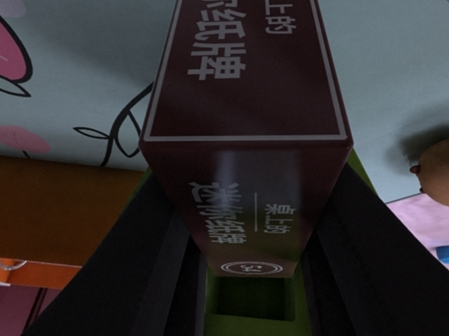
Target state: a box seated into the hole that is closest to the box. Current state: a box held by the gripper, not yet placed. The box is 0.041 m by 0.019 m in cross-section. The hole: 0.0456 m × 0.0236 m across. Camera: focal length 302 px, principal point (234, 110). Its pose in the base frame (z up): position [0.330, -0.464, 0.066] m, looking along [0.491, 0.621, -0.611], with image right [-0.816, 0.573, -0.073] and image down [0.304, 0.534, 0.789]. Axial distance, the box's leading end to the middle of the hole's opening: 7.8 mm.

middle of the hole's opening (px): (252, 224)
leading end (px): (251, 196)
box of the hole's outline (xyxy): [201, 155, 295, 321]
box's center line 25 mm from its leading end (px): (250, 152)
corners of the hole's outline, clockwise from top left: (221, 155), (290, 158), (295, 321), (201, 312)
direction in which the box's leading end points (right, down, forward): [0.06, 0.62, 0.78]
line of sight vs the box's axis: 22.1°
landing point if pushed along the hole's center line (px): (251, 206)
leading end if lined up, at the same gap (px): (252, 215)
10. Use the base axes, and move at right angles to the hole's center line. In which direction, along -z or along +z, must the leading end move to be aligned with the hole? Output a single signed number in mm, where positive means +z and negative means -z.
+5.3
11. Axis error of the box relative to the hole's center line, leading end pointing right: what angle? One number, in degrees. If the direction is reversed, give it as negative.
+0.2
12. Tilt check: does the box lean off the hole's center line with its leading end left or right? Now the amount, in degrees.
0.2° right
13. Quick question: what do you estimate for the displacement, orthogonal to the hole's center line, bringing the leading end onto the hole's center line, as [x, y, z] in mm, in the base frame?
[-0.3, 0.2, 5.3]
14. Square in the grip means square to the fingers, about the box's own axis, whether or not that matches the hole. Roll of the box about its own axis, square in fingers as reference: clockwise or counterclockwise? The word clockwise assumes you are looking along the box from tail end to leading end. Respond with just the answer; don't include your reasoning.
clockwise
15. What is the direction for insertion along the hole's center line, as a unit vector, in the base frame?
[0.53, 0.85, 0.00]
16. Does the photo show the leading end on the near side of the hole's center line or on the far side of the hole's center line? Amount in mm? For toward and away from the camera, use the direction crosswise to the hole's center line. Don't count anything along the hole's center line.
5.3 mm to the far side
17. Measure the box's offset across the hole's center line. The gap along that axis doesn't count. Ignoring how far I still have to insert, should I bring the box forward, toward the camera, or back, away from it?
I should bring it forward.
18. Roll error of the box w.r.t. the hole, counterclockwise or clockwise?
counterclockwise
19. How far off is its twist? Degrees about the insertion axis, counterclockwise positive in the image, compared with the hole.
+3.2
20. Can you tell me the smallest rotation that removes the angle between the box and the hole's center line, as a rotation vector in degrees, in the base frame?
[0, 0, 0]
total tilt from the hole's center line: 0.3°
